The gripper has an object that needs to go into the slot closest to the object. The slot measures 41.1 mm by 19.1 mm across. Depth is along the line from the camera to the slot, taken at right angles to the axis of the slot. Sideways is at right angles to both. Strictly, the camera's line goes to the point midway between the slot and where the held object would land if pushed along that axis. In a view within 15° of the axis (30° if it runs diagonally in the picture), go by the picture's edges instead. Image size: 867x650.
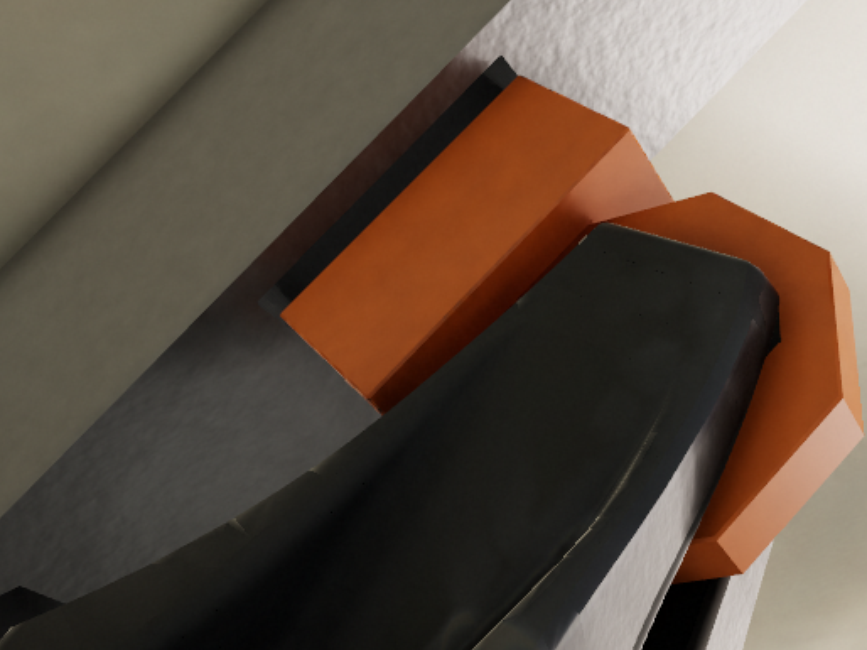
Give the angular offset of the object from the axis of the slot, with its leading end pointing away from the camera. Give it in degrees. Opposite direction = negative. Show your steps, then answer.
If it were straight, the object would be seen about 46° from end-on
It's seen about 40° from end-on
Its rear end leans 46 - 40 = 6° nearer to the camera, so its leading end points further from the camera
=> +6
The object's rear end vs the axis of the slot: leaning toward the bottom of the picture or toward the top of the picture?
Up
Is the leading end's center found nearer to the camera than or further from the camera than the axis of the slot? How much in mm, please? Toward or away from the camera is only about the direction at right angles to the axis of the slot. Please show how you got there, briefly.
Leading end at (439, 237), slot at (420, 218)
Gap along the axis ≈ 4.6 mm
Pushed straight in, it lands at (420, 218)
Its miss has a component of 0.2 px further from the camera
Scale that way ≈ 5.77 px/mm
Offset = 0.2 / 5.77 = 0.0 mm
=> 0.0 mm
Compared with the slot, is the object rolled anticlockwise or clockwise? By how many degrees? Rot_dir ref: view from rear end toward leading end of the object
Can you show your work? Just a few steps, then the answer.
Across its leading end, its midline runs from (321, 357) to (552, 123)
Matched to the slot, that would run from (330, 365) to (545, 113)
So it's rolled about 5° clockwise
=> Clockwise, 5 degrees
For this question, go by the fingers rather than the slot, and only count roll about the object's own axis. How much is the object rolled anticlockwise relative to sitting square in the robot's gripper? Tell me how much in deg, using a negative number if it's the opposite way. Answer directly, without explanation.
0
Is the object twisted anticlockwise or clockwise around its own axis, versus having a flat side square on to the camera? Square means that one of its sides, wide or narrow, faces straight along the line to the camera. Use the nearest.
Clockwise
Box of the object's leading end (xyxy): [278, 72, 583, 397]
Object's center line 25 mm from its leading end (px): (561, 323)
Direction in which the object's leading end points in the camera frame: [-0.55, -0.36, 0.75]
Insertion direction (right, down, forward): [-0.54, -0.50, 0.67]
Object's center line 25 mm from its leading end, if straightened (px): (558, 354)
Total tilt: 9 degrees
